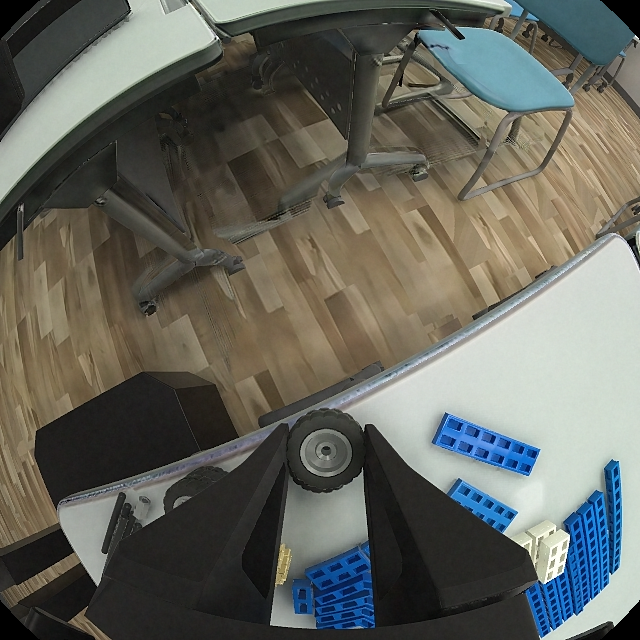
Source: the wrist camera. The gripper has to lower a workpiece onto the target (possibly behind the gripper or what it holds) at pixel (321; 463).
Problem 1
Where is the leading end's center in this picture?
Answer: (326, 443)
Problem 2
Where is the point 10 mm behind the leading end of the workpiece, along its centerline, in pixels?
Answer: (326, 450)
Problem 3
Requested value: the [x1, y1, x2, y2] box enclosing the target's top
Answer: [286, 429, 356, 494]
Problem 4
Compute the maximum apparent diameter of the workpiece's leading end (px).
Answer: 75 px
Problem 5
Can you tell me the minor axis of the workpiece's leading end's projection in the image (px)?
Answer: 69 px
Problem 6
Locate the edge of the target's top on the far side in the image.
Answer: (317, 494)
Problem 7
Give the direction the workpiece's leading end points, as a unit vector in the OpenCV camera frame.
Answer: [0.04, 0.14, 0.99]
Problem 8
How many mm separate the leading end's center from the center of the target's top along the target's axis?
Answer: 2.3 mm
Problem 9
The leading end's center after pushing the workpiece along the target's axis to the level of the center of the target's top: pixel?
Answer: (326, 441)
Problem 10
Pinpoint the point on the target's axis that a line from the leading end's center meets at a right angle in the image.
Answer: (320, 465)
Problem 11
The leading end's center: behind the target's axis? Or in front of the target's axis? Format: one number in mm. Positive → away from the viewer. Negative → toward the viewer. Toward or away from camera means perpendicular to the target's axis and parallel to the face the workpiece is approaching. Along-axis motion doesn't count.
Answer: -9.7
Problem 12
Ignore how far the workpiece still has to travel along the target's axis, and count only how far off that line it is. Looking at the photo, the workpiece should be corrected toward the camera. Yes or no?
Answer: No
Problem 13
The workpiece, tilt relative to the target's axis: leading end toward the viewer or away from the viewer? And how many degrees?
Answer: Toward, 1°
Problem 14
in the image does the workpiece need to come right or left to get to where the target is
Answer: left
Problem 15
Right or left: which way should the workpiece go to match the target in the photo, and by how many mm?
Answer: Left, 1.3 mm
